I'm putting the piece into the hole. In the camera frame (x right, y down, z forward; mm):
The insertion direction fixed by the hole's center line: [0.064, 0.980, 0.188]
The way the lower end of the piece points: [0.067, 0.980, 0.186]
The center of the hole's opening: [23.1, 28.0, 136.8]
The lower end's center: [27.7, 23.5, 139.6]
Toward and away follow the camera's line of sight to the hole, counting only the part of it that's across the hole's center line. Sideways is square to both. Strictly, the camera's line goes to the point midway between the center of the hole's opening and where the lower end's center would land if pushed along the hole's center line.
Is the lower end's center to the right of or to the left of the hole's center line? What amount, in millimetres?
4.2 mm right
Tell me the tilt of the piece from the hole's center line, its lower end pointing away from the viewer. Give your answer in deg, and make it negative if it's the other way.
0
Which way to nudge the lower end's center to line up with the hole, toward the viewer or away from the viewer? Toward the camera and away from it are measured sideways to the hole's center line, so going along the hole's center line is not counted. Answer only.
toward
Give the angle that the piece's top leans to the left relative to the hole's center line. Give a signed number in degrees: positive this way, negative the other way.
0
